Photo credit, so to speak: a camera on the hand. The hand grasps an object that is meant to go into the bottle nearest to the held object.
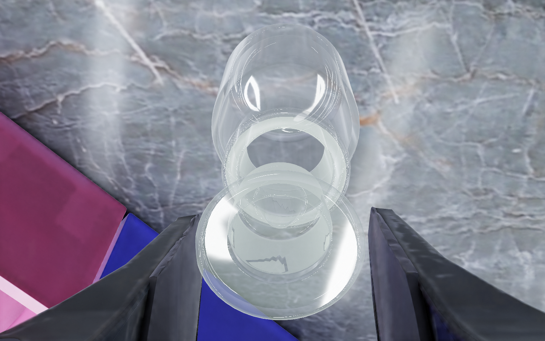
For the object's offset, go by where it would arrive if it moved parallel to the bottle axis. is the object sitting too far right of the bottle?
no
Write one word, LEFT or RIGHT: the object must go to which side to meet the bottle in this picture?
RIGHT
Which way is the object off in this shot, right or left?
It's off to the left.
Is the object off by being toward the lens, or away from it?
Away from the lens, 4 mm.
